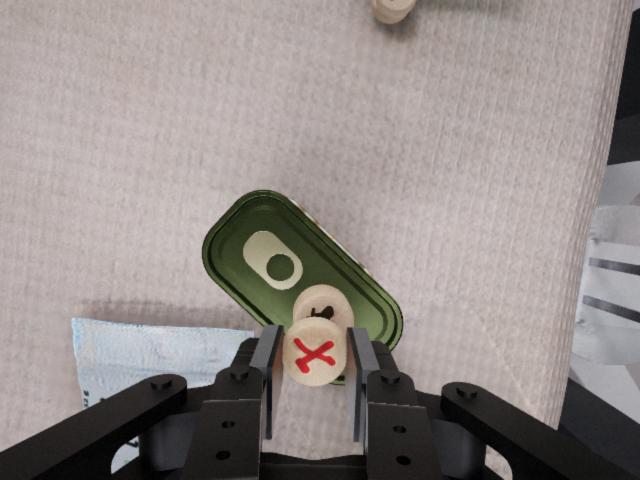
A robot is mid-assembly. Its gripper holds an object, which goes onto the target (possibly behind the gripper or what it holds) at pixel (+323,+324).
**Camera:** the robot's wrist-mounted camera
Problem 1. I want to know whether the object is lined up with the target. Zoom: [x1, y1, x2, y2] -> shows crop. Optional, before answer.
[250, 290, 390, 430]
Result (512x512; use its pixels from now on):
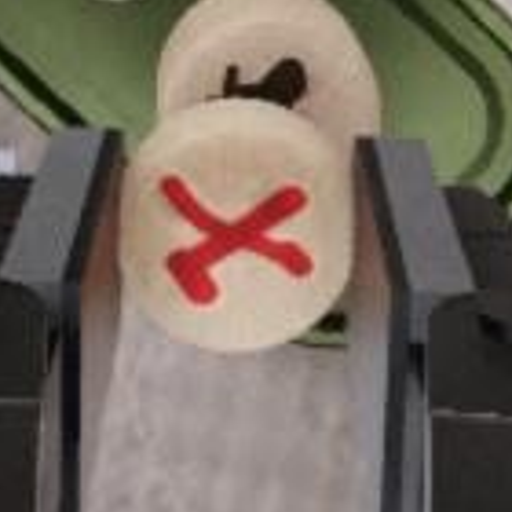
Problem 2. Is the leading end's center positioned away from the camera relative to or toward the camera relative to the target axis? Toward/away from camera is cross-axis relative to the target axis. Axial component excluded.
Away
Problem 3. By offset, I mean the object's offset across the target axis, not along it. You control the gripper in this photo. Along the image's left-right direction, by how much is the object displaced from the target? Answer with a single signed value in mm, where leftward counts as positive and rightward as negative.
+4 mm
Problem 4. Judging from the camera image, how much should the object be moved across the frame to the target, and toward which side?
4 mm toward the right
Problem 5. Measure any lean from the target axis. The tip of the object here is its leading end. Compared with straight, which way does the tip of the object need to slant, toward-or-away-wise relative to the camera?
Away from the camera
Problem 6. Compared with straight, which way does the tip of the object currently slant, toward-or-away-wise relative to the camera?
Toward the camera
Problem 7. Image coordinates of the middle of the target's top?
[269, 124]
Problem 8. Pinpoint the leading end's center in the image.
[237, 203]
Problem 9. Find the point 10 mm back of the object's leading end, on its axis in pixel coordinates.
[235, 243]
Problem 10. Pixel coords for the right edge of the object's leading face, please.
[351, 200]
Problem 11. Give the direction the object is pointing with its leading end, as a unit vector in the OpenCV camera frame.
[0.00, -0.15, 0.99]
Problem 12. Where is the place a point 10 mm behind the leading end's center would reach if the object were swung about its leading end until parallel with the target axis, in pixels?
[236, 235]
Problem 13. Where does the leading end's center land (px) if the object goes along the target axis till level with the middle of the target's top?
[237, 181]
